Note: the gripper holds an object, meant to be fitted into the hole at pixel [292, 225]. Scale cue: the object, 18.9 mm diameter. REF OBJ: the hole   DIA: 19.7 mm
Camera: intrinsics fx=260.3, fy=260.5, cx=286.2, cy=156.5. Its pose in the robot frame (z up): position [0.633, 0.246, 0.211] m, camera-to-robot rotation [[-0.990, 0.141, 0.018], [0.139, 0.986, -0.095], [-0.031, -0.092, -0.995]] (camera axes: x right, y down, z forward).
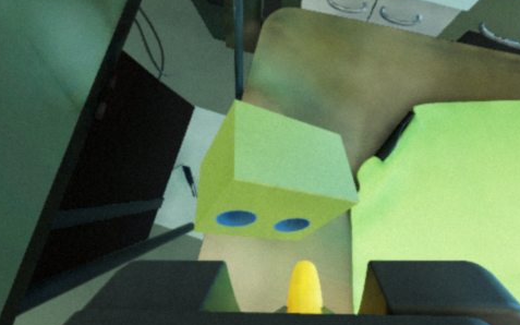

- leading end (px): (305, 260)
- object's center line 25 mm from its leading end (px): (304, 311)
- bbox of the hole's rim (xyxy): [275, 218, 309, 231]
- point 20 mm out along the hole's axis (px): (296, 261)
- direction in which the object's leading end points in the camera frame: [0.04, -0.93, 0.36]
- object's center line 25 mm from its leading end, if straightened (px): (312, 311)
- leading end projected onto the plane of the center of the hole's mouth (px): (300, 231)

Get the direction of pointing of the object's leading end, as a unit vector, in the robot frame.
[-0.16, -0.95, -0.27]

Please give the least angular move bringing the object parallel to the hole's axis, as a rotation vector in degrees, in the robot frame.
[14, -5, 8]

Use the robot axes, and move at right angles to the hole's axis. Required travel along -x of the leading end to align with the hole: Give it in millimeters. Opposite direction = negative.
-4.5

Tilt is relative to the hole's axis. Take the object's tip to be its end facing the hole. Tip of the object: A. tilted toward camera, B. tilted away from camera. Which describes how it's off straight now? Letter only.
A

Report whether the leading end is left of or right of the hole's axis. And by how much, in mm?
right, 4.7 mm

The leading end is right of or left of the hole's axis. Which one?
right

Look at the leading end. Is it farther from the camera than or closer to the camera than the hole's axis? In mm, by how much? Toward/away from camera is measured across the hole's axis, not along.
farther, 11.4 mm

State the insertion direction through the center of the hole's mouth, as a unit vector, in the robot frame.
[0.00, -0.87, -0.50]

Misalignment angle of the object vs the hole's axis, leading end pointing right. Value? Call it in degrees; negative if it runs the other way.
+9

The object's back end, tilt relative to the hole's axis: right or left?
left

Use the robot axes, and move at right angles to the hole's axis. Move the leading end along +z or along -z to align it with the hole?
+z
